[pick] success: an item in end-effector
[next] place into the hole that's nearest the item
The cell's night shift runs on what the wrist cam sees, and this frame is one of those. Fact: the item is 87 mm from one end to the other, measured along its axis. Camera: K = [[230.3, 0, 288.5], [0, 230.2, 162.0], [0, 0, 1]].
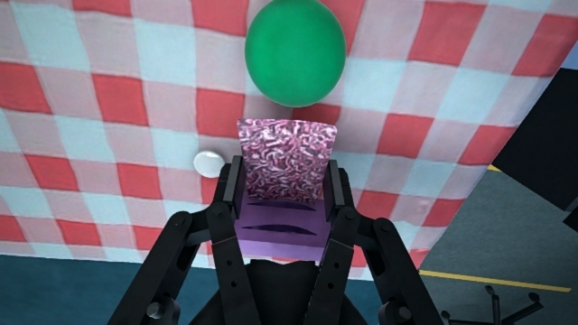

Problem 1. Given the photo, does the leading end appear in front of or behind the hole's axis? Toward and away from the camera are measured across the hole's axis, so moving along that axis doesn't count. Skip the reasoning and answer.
Behind
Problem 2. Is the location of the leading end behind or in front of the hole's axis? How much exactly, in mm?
3 mm behind
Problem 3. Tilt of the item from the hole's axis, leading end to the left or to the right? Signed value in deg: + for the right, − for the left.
1
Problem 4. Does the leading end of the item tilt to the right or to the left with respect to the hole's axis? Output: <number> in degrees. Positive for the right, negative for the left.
1
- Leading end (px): (282, 200)
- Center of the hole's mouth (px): (281, 204)
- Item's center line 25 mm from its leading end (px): (283, 184)
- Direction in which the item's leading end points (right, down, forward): [-0.05, 0.64, 0.77]
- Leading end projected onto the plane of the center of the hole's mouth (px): (282, 201)
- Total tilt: 1°
